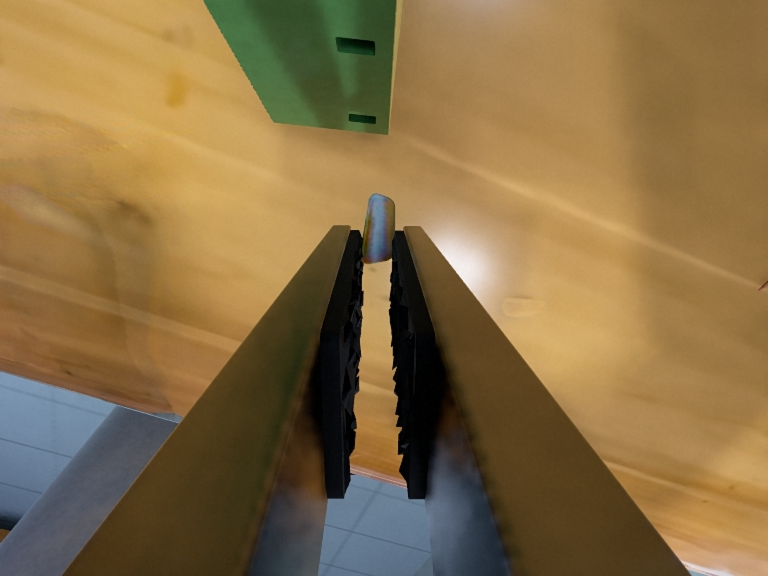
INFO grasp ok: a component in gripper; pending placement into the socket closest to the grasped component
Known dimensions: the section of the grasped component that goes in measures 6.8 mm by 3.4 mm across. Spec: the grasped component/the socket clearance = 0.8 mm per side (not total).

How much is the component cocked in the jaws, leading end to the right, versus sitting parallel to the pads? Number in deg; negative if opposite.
6
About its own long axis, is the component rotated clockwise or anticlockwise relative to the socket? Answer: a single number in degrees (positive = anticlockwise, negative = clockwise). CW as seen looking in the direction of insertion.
-8
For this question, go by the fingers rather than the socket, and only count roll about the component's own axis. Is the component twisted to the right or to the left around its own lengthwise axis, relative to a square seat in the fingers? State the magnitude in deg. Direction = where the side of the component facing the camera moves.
7° right
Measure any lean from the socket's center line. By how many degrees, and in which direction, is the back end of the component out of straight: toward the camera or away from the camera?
7°, away from the camera
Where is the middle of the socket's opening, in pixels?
(355, 46)
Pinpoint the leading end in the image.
(382, 194)
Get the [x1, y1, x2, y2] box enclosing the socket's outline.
[335, 36, 375, 56]
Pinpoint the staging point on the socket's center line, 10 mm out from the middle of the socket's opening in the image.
(350, 91)
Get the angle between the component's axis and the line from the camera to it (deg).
82
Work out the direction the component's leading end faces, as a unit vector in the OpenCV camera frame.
[0.11, -0.99, -0.08]
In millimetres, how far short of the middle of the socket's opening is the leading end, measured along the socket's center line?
31 mm
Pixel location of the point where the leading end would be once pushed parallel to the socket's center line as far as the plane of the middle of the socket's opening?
(396, 52)
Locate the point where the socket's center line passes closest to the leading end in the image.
(340, 189)
